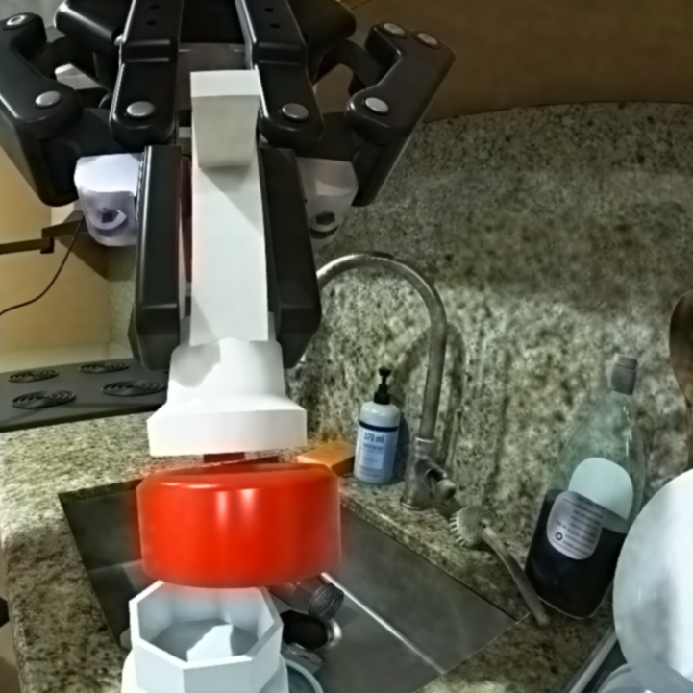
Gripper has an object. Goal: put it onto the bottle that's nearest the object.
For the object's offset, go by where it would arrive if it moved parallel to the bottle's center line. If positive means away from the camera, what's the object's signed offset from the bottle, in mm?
+2.6 mm
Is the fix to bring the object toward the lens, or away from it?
Toward the lens, 2.6 mm.
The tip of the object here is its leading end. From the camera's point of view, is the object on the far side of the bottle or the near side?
The far side
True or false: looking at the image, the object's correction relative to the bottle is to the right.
False
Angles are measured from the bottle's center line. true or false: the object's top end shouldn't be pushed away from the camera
true
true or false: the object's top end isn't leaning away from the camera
false
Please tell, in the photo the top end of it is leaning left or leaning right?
left
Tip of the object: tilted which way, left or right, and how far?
4.1° to the right
